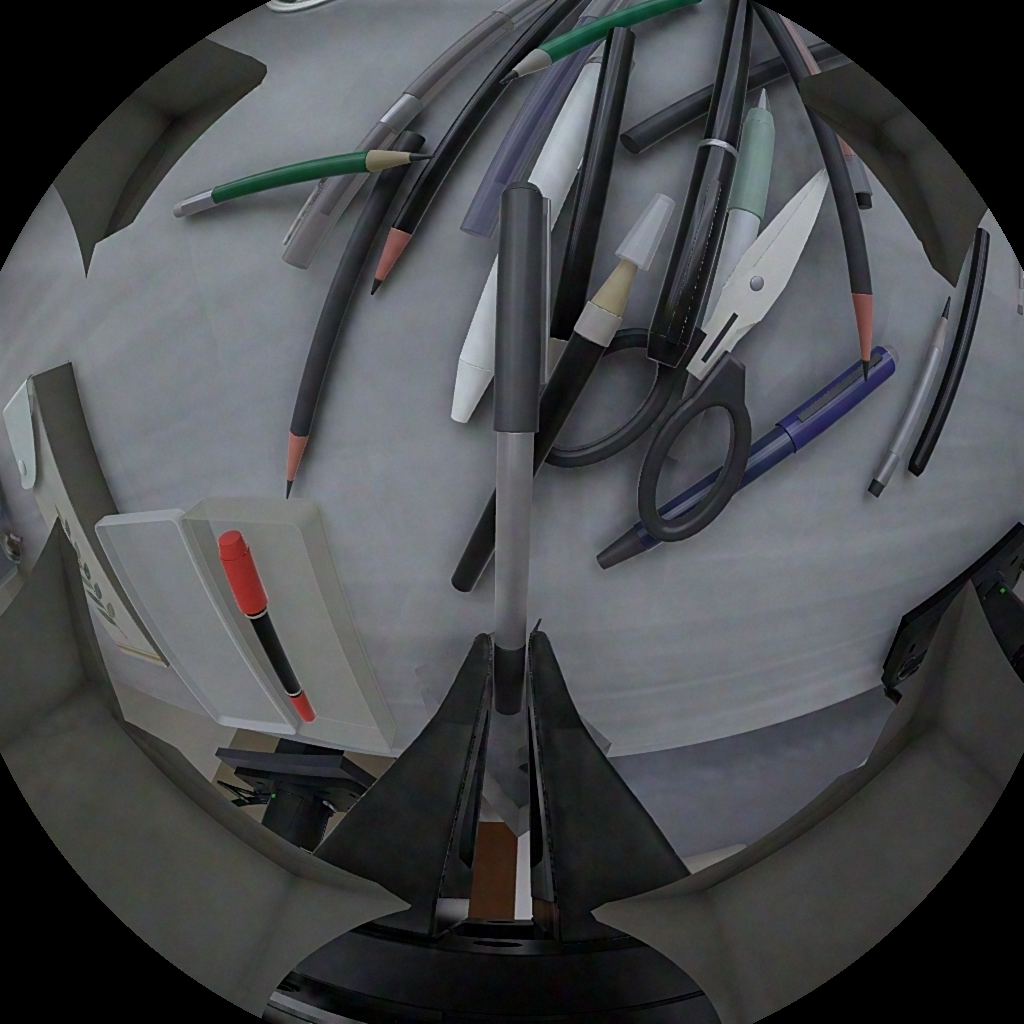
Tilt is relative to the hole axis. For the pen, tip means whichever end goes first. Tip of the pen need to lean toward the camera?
No
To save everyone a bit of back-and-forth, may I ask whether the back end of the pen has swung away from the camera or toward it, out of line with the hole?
Away
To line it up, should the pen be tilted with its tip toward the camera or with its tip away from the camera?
Tilt it 14.8° with its tip away from the camera.
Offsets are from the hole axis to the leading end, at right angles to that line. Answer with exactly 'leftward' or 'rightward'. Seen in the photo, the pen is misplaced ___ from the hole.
leftward
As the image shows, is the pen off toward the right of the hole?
No
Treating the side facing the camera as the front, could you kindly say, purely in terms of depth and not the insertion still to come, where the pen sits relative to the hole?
Behind it
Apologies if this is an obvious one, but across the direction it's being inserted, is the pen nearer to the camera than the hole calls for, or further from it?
further
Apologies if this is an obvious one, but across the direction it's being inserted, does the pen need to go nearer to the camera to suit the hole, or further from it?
nearer
